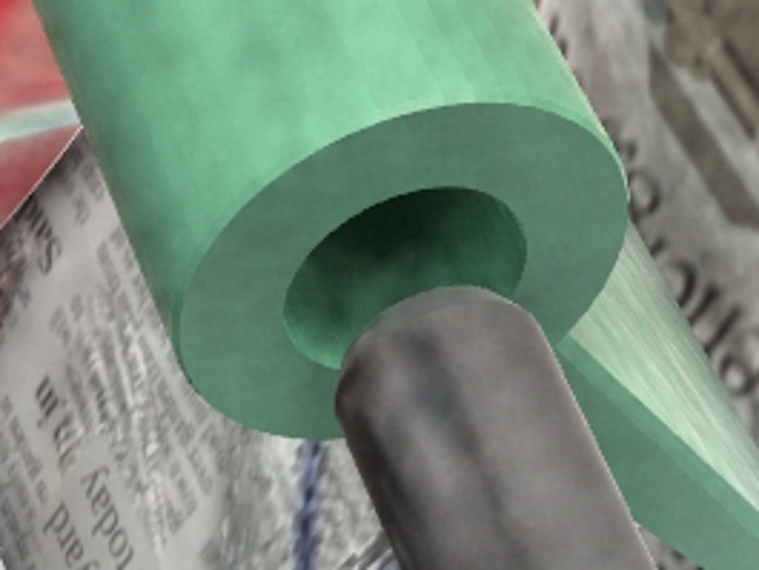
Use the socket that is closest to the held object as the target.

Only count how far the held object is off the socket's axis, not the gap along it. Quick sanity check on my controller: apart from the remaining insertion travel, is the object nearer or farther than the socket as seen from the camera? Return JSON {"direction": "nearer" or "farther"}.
{"direction": "nearer"}
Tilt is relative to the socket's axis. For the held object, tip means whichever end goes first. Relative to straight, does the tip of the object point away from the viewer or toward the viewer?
toward
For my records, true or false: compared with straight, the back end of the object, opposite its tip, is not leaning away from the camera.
False
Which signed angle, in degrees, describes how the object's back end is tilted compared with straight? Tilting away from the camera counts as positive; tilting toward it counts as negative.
+4°
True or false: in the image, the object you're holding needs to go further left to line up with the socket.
False
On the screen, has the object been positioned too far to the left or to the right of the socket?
It has been positioned too far to the left.
